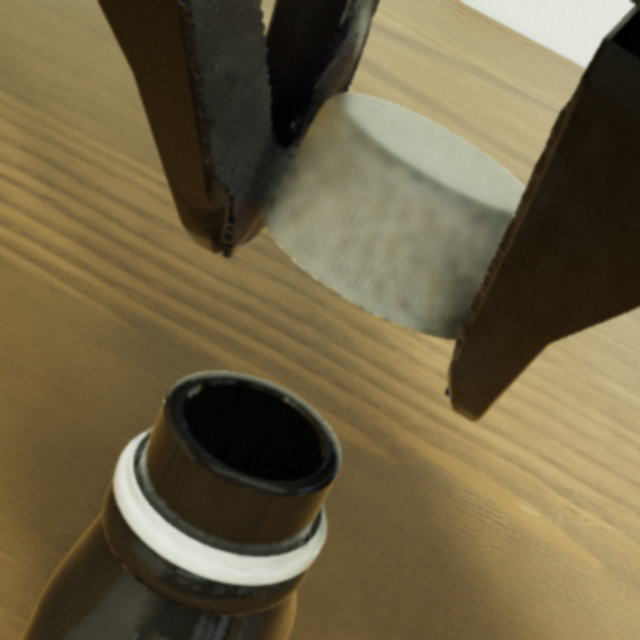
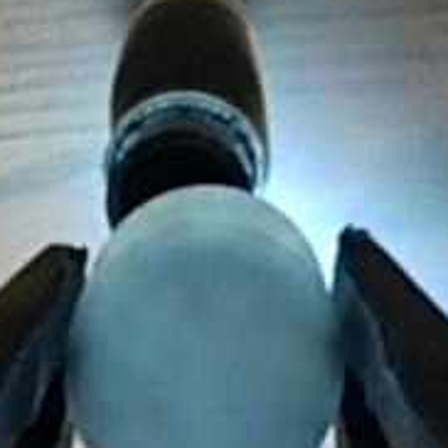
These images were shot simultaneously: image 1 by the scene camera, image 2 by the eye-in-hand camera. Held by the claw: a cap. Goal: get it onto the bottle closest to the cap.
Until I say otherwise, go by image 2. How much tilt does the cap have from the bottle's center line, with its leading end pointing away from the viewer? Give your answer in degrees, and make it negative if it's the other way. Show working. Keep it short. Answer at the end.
Leading end at (207, 310)
10 mm back along its center line: (206, 345)
If it were straight, that would be at (204, 362)
The difference has a component of 16.4 px toward the viewer
At about 8.8 px/mm, that's 16.4 / 8.8 = 1.9 mm
Its back end leans asin(1.9 / 10) = 11° that way, so its leading end points away from the viewer
So: 11
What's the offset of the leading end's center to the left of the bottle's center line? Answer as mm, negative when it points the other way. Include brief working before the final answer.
Leading end at (207, 310), bottle at (179, 204)
Gap along the axis ≈ 29.6 mm
Pushed straight on, it lands at (212, 206)
Its miss has a component of 32.8 px to the right
Scale that way ≈ 6.2 px/mm
Offset = 32.8 / 6.2 = 5.3 mm
So: -5.3
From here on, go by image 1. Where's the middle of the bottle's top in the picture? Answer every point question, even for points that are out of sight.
(255, 428)
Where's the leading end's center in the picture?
(375, 269)
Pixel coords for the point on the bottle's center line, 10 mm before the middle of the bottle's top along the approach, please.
(282, 369)
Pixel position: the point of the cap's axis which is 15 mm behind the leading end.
(436, 161)
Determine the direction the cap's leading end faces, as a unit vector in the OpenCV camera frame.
[-0.49, 0.79, 0.36]
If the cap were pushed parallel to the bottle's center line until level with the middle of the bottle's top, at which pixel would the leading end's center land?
(288, 451)
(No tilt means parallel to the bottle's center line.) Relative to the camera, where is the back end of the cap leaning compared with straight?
Away from the camera
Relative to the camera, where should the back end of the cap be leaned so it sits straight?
Toward the camera
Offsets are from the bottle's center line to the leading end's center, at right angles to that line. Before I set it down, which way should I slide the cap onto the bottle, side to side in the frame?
Left
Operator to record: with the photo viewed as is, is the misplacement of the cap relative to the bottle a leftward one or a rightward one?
Rightward
